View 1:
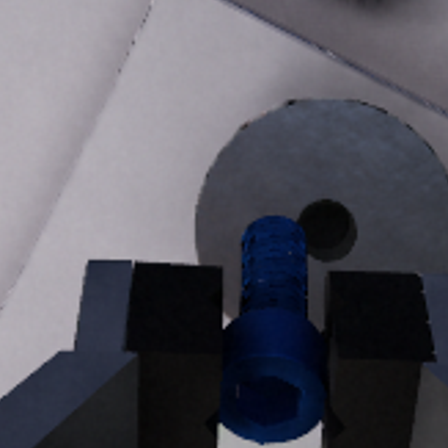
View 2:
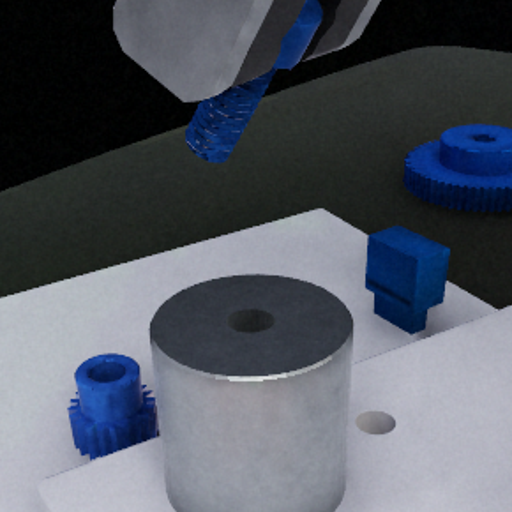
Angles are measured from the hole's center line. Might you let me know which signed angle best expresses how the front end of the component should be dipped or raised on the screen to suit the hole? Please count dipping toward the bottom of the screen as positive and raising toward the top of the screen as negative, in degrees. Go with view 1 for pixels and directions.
+31.4°
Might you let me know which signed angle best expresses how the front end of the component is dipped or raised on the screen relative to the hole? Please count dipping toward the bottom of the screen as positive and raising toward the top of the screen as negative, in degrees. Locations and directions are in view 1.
-31.4°
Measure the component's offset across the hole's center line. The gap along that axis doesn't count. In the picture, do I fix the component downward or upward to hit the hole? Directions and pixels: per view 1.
Fix it downward in the picture.
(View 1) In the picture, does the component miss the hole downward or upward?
It misses upward in the picture.
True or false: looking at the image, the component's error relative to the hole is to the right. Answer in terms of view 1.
False
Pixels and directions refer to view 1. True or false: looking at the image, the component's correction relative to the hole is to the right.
True
